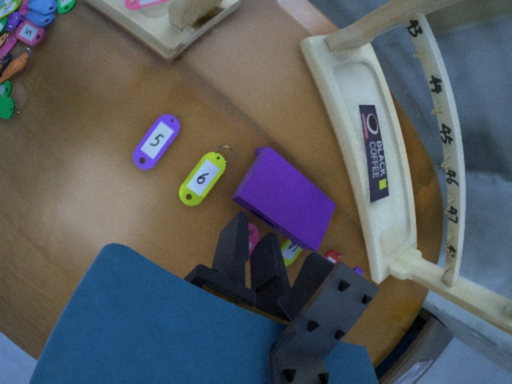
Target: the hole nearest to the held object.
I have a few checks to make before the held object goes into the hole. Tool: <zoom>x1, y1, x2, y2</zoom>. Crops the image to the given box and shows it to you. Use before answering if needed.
<zoom>190, 170, 290, 270</zoom>
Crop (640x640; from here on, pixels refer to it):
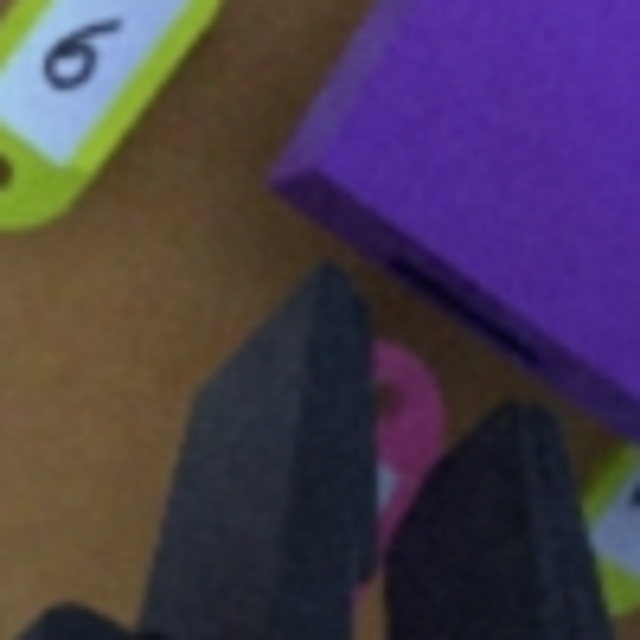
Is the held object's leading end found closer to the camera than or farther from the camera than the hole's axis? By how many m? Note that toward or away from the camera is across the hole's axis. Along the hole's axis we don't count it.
Hard to tell from this view: probably between 0.0030 m closer and 0.0080 m farther. I'd look again from closer, or from another side.
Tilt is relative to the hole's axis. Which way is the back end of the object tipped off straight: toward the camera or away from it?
The back end is tipped away from the camera.
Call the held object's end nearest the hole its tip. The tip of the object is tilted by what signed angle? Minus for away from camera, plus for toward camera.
+4°
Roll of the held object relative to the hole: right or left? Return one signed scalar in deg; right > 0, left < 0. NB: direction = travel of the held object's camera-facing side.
12
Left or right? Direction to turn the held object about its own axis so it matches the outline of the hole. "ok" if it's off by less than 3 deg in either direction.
Left
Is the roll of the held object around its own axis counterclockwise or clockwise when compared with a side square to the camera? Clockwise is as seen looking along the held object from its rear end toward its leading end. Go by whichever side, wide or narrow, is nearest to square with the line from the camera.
Clockwise
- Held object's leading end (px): (405, 351)
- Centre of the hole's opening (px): (468, 313)
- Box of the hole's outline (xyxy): [381, 256, 552, 366]
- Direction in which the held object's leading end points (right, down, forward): [0.48, -0.82, 0.31]
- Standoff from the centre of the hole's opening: 0.0065 m
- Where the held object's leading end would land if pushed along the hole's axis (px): (432, 303)
